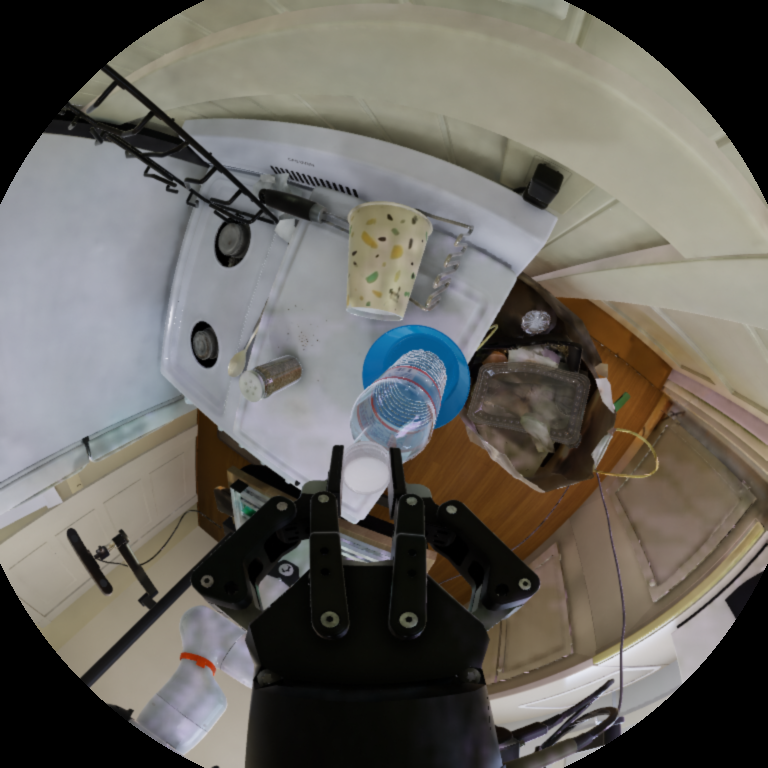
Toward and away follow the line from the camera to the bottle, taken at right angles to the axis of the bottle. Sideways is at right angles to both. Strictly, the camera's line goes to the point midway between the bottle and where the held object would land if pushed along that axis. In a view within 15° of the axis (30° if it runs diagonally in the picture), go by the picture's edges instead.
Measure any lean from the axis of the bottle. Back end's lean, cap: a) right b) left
a

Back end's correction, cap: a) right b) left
b
